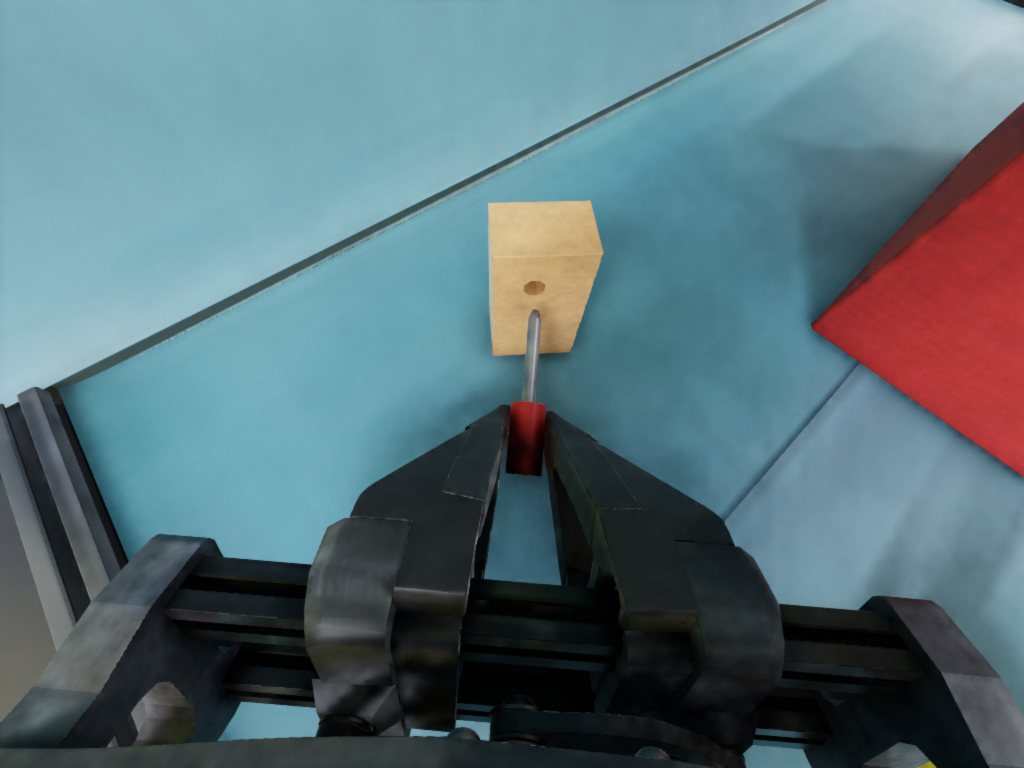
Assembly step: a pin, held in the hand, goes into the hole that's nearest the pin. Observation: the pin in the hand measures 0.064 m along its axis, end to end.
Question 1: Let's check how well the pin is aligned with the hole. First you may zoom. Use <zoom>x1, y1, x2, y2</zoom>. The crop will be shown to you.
<zoom>450, 240, 600, 390</zoom>
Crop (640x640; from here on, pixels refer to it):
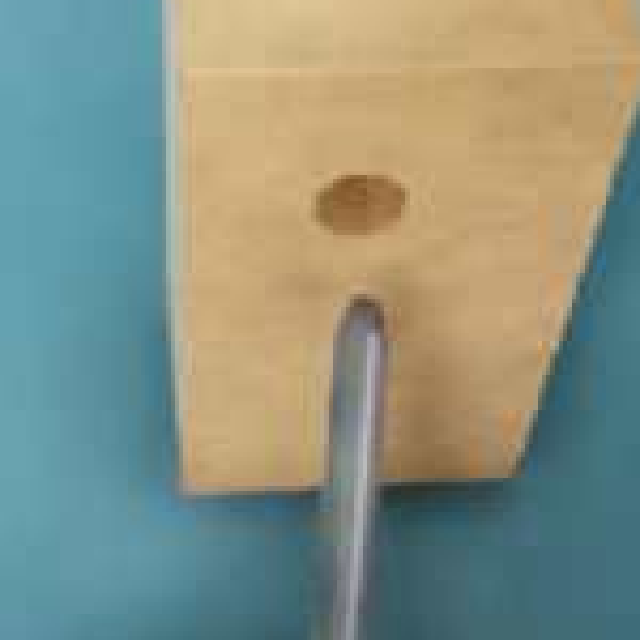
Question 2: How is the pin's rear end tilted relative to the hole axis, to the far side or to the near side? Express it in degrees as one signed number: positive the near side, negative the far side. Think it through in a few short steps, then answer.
If it were straight, the pin would be seen about 54° from end-on
It's seen about 68° from end-on
Its rear end leans 68 - 54 = 14° to the far side, so its leading end points to the near side
=> -14
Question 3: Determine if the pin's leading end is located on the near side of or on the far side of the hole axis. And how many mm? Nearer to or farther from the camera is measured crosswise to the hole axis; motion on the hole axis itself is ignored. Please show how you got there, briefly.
Leading end at (364, 299), hole at (359, 205)
Gap along the axis ≈ 7.1 mm
Pushed straight in, it lands at (356, 239)
Its miss has a component of 32.9 px to the far side
Scale that way ≈ 6.84 px/mm
Offset = 32.9 / 6.84 = 4.8 mm
=> 4.8 mm to the far side
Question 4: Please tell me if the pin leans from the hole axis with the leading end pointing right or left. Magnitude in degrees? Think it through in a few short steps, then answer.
Leading end at (364, 299)
30 mm back along its center line: (340, 613)
If it were straight, that would be at (402, 584)
The difference has a component of 67.0 px left
At about 11.45 px/mm, that's 67.0 / 11.45 = 5.9 mm
Its rear end leans asin(5.9 / 30) = 11° that way, so its leading end points right
=> 11 deg right
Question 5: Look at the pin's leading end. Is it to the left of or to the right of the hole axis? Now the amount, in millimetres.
0.7 mm left
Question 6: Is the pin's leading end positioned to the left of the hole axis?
Yes
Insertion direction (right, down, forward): [-0.08, -0.89, 0.44]
